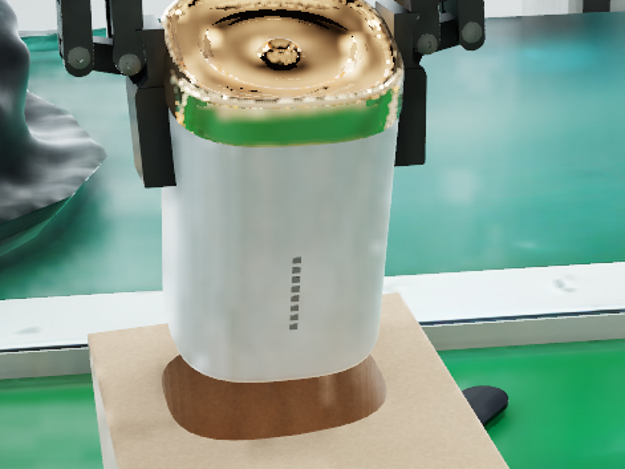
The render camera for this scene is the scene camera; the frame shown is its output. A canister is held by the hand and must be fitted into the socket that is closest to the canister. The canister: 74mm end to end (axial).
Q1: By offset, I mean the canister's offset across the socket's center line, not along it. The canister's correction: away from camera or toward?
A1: Toward the camera.
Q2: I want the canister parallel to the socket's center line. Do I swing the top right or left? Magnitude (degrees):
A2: left, 5°
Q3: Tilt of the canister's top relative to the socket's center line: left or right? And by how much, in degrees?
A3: right, 5°
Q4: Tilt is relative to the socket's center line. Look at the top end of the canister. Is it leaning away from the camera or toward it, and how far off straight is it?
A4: Toward the camera, 13 degrees
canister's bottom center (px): [270, 317]
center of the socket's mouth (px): [273, 382]
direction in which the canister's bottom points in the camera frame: [-0.10, 0.76, 0.65]
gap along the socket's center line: 0.015 m
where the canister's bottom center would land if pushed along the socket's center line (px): [273, 373]
